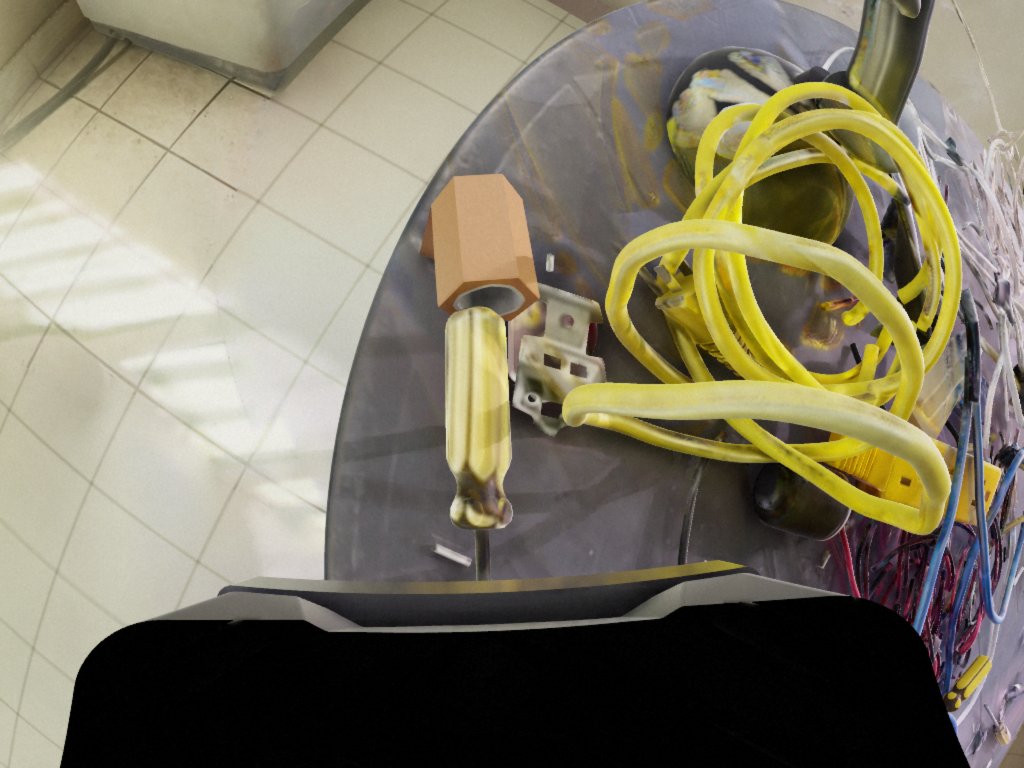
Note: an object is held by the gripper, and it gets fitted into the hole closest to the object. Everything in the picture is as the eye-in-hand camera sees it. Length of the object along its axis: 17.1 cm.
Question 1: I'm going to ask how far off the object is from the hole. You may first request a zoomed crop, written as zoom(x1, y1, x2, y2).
zoom(300, 230, 580, 510)
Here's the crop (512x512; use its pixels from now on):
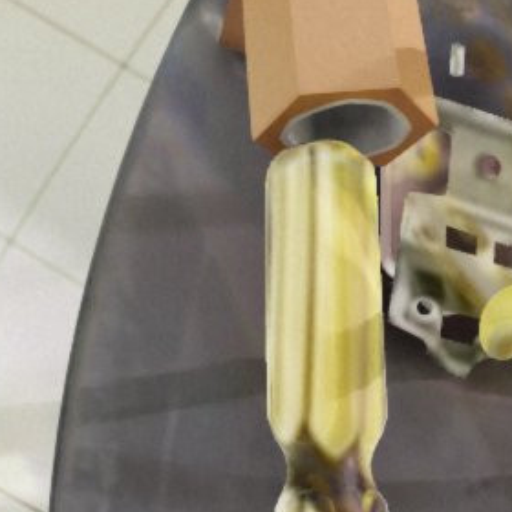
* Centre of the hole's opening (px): (346, 133)
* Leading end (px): (320, 150)
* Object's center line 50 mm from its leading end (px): (329, 448)
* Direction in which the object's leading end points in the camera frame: [-0.05, -0.95, 0.32]
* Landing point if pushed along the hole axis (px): (318, 135)
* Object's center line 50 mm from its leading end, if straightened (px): (354, 445)
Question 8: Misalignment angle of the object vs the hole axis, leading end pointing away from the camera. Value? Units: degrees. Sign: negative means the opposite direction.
-1
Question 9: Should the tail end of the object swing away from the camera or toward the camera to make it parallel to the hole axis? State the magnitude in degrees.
Toward, 1°
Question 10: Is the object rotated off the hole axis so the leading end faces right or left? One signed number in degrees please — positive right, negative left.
+4
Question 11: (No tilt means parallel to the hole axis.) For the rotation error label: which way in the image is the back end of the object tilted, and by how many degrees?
Left, 4°
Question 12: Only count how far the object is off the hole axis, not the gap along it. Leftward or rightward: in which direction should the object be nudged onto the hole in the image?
Rightward
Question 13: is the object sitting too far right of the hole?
no
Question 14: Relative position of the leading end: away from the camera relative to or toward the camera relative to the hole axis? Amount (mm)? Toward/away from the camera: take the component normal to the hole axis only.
0 mm
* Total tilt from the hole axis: 5°
